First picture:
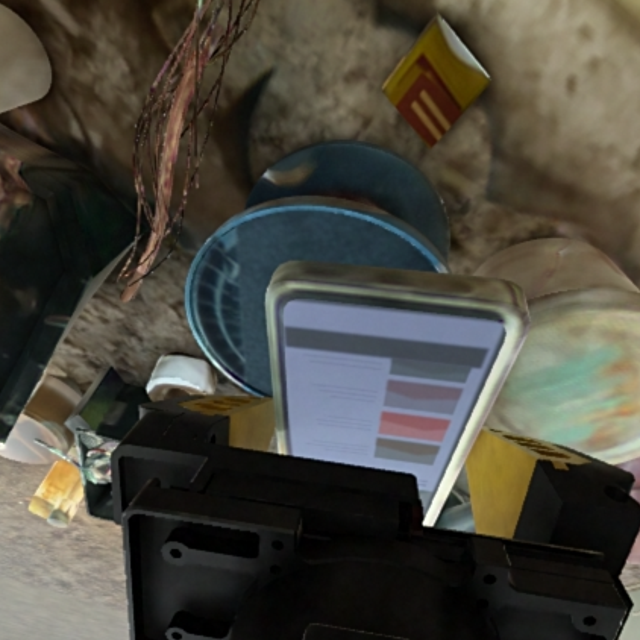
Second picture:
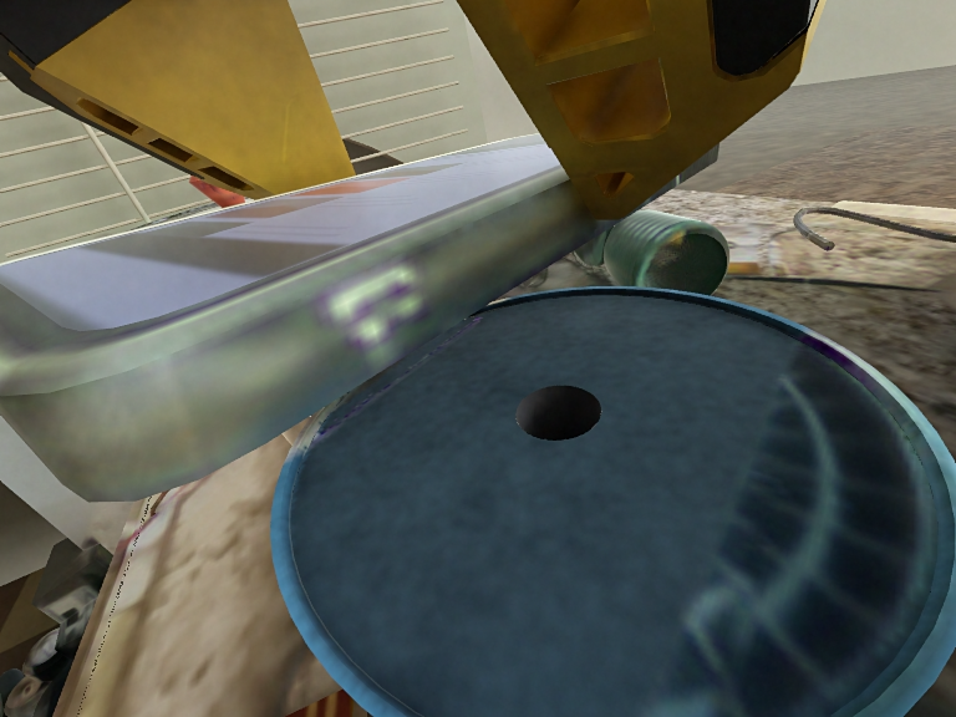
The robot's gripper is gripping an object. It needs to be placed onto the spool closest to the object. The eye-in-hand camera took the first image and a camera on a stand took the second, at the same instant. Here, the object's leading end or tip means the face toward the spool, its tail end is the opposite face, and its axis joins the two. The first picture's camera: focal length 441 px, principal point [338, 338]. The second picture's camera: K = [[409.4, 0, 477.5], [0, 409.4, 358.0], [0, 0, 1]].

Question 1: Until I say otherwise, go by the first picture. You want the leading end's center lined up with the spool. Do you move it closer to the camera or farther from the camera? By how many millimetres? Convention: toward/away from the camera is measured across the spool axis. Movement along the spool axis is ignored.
Closer, 14 mm

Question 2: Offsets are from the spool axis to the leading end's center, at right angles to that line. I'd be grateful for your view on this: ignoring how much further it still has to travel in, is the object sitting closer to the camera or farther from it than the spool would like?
farther

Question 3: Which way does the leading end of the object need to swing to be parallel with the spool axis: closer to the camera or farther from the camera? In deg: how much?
Farther, 4.0 deg

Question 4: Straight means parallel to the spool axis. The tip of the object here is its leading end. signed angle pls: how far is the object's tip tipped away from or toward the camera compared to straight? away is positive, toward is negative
-4.0°

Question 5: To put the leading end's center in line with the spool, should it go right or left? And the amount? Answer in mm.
Left, 29 mm
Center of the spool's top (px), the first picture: [320, 328]
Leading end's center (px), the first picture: [370, 422]
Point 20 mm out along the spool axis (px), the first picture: [314, 358]
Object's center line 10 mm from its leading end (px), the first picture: [368, 442]
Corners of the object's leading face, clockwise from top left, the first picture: [261, 252], [534, 283], [427, 512], [289, 491]
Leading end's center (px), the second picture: [467, 220]
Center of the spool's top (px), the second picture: [555, 409]
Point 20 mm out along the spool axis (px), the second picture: [546, 337]
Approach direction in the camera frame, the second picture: [0.20, 0.83, 0.52]
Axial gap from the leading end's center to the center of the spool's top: 40 mm
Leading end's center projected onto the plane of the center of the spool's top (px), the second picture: [495, 355]
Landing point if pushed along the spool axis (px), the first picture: [375, 357]
